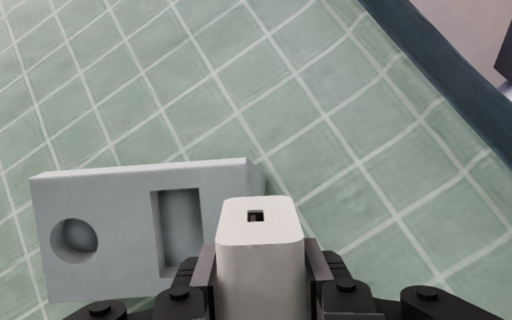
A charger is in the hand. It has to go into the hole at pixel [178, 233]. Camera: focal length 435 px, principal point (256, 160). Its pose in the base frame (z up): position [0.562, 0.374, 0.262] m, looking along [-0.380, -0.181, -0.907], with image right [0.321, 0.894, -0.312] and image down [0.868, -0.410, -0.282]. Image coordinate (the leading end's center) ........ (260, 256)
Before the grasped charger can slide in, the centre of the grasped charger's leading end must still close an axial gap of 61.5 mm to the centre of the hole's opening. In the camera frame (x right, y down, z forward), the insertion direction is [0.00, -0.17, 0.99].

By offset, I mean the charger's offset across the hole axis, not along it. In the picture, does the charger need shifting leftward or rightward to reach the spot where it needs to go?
It needs shifting leftward.
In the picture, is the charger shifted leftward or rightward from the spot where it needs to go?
It's shifted rightward.
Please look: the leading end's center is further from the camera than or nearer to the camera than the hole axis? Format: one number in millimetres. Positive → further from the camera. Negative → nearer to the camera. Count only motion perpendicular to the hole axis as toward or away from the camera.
-23
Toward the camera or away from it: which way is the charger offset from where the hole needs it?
Toward
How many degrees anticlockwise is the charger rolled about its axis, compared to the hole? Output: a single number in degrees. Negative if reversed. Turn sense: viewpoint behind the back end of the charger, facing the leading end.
-1.6
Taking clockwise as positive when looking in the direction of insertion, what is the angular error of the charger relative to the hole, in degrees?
1.6°
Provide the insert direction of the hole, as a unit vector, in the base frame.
[-0.52, -0.11, -0.85]
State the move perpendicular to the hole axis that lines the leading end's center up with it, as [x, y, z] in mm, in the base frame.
[-4.2, -44.2, 8.2]
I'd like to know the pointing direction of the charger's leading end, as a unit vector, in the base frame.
[-0.53, -0.11, -0.84]
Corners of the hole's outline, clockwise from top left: (149, 191), (198, 187), (207, 275), (159, 278)
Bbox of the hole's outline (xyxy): [149, 187, 207, 278]
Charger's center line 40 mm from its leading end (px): (262, 307)
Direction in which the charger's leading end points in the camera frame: [-0.01, -0.18, 0.98]
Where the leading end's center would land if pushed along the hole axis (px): (259, 211)
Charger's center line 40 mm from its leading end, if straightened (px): (261, 306)
